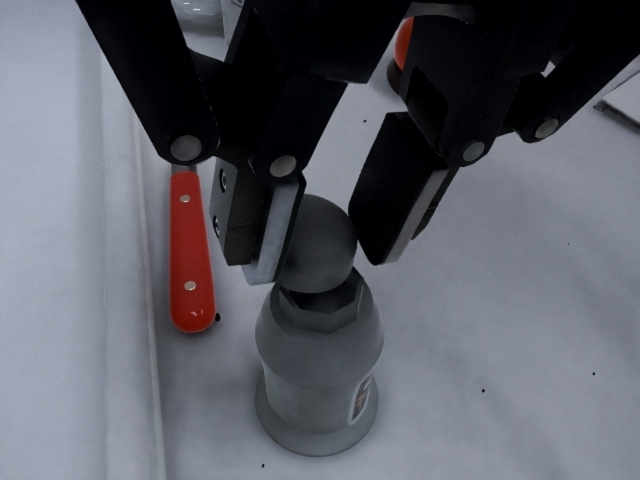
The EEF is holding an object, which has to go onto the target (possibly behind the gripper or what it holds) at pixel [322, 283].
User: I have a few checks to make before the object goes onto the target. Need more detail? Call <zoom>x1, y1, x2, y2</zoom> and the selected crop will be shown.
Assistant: <zoom>190, 200, 400, 410</zoom>
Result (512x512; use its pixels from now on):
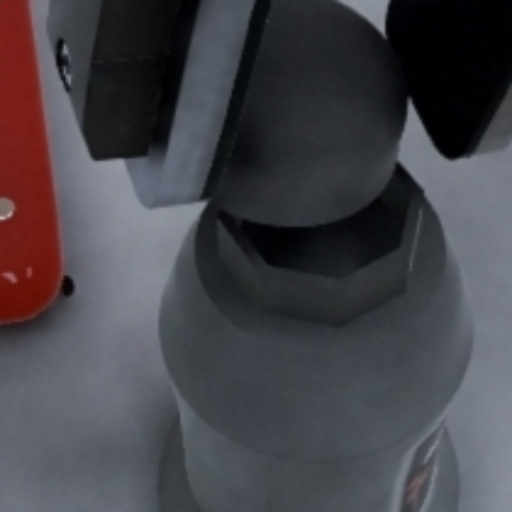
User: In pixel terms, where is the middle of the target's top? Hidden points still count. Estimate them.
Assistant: [322, 204]
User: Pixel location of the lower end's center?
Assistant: [273, 120]
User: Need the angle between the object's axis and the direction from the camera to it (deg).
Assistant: 42
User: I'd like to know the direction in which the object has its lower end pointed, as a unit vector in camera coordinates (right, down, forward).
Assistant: [-0.24, 0.65, 0.73]
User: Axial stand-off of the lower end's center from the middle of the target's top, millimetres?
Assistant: 6.1 mm
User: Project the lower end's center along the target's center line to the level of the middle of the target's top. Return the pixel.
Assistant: [273, 154]
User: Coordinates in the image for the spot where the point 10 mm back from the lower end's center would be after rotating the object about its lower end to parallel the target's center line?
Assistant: [274, 60]
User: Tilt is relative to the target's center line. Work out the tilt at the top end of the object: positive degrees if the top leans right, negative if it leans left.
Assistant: +12°
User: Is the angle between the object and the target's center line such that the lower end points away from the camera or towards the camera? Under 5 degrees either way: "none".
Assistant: none
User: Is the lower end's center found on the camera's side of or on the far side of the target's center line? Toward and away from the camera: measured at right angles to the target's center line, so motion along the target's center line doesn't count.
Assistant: far side
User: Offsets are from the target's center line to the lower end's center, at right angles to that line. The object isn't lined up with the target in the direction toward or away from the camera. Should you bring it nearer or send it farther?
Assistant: Nearer
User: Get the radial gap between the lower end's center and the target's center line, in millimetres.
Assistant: 9.2
